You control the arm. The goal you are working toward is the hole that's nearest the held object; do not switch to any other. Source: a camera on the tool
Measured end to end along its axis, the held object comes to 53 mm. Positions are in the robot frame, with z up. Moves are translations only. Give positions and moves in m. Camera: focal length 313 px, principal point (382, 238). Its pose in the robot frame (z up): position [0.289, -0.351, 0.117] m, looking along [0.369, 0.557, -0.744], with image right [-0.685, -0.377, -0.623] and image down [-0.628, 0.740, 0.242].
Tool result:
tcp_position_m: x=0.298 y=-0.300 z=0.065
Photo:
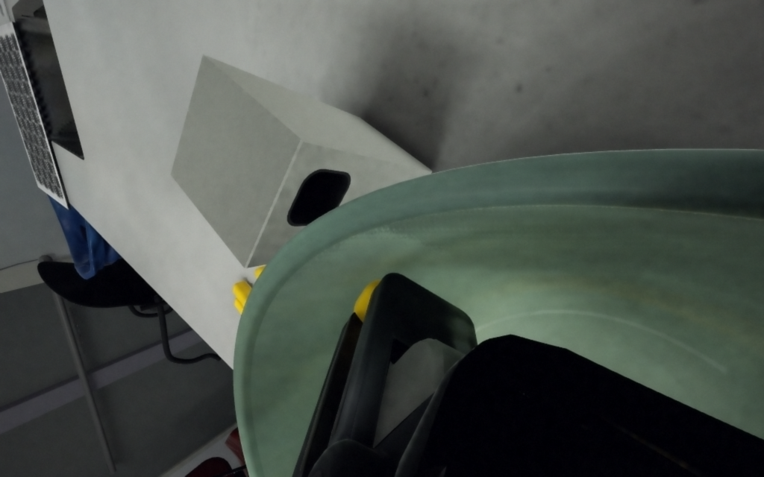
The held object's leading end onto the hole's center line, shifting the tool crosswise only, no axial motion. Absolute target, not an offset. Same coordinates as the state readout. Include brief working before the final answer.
Now at x=0.298 y=-0.300 z=0.065
Move by x=0.000 y=-0.004 z=-0.006
x: 0.298 + 0.000 = 0.298
y: -0.300 - 0.004 = -0.304
z: 0.065 - 0.006 = 0.059
=> x=0.298 y=-0.304 z=0.059
